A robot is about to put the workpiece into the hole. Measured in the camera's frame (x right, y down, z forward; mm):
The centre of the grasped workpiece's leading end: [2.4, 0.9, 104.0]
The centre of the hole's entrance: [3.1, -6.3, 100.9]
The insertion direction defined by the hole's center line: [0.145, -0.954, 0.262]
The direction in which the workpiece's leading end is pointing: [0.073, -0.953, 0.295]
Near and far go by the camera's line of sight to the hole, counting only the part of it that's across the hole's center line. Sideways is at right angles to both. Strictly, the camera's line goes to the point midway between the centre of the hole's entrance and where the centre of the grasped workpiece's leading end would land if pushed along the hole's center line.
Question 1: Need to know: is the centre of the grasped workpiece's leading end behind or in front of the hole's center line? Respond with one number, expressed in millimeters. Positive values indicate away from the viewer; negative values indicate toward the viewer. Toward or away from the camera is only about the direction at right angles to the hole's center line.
4.8
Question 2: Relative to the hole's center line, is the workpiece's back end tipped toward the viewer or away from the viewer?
toward
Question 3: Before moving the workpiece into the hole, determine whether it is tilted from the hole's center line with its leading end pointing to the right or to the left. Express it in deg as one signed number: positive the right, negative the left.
-4
